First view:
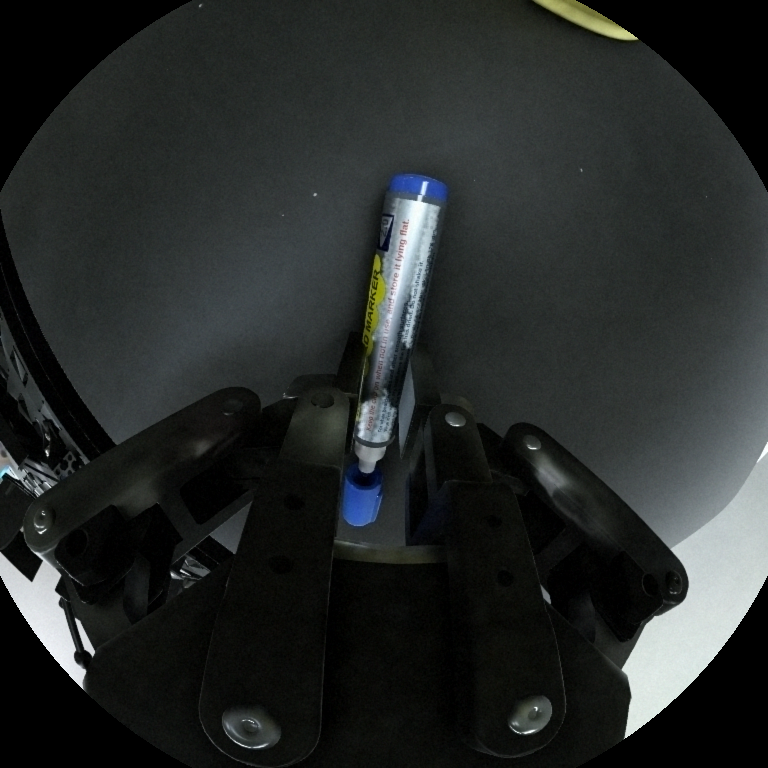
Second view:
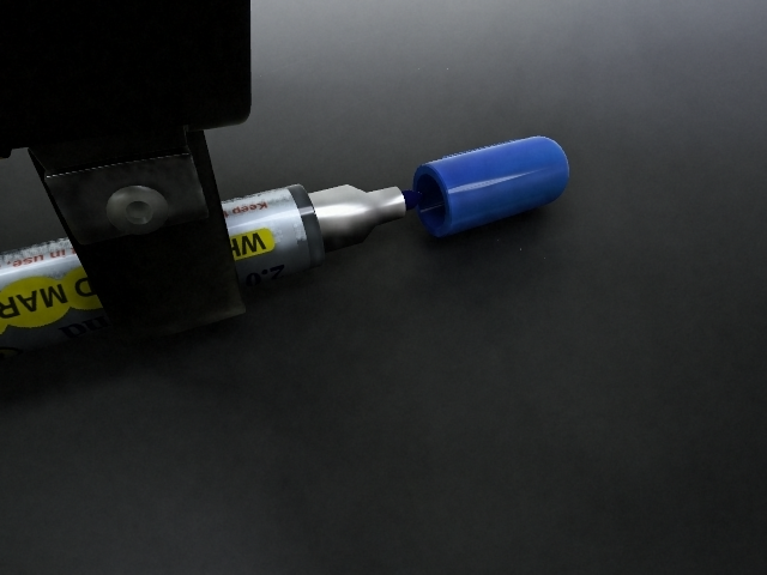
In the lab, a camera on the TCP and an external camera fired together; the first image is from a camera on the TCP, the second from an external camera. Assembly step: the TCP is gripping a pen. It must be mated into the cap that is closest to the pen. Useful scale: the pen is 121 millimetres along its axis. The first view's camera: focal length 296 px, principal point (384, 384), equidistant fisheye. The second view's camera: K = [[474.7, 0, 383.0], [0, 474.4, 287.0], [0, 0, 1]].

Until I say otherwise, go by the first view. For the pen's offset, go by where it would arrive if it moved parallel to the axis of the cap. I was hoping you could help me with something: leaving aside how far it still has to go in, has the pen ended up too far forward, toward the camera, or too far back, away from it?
forward

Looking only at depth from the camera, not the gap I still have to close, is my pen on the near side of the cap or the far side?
It's on the near side.

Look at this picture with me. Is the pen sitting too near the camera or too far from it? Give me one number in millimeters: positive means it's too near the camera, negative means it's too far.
+2 mm
